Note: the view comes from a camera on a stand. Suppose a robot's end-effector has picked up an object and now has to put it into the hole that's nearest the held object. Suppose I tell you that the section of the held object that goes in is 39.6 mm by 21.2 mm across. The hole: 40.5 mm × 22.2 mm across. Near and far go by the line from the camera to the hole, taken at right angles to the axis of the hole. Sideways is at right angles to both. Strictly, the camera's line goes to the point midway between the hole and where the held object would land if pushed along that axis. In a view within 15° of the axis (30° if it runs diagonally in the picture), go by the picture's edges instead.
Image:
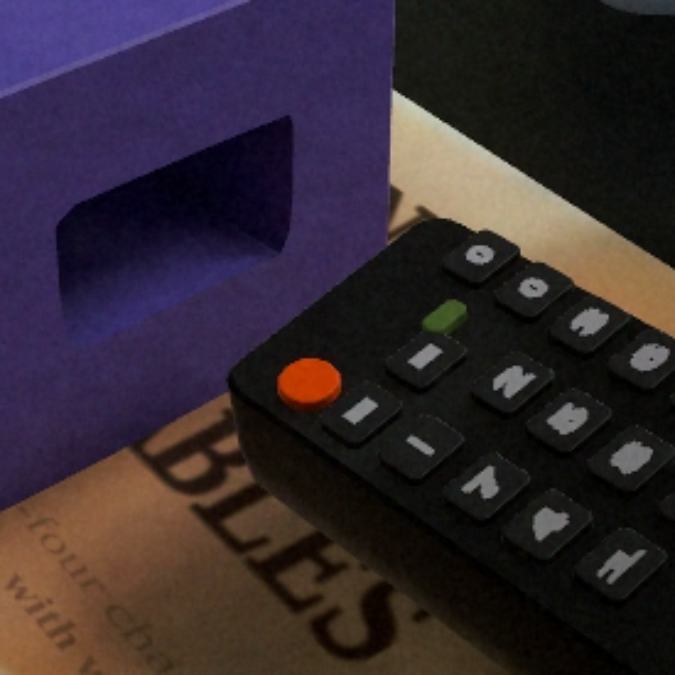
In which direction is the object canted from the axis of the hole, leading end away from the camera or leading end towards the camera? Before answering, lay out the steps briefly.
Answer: If it were straight, the object would be seen about 54° from end-on
It's seen about 57° from end-on
Its back end leans 57 - 54 = 3° away from the camera, so its leading end points towards the camera
Answer: towards
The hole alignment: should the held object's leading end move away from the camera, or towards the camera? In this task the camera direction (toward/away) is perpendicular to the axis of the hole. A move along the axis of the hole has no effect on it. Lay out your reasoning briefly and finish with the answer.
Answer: Leading end at [333, 339], hole at [180, 231]
Gap along the axis ≈ 28.6 mm
Pushed straight in, it lands at [187, 248]
Its miss has a component of 14.5 px away from the camera
Scale that way ≈ 4.93 px/mm
Offset = 14.5 / 4.93 = 2.9 mm
Answer: towards
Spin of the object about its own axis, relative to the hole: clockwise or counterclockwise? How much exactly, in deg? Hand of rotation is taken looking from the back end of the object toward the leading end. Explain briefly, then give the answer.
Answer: Across its leading end, its midline runs from [227, 421] to [433, 261]
Matched to the hole, that would run from [225, 399] to [433, 283]
So it's rolled about 12° counterclockwise
Answer: counterclockwise, 12 degrees
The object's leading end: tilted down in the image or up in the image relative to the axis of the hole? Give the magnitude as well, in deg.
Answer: up, 1 degree
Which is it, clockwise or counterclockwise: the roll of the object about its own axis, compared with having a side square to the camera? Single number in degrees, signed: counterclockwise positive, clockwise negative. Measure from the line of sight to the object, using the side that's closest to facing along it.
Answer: -33
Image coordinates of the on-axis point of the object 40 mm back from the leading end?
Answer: [589, 504]
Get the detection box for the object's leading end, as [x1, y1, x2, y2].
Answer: [221, 213, 433, 456]
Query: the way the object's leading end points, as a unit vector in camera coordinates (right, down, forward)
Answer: [-0.62, -0.42, 0.66]
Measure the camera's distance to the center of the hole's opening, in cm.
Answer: 26.8 cm
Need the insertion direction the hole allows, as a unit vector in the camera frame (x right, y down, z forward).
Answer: [-0.59, -0.38, 0.71]
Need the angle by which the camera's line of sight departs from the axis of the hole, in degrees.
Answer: 48 degrees
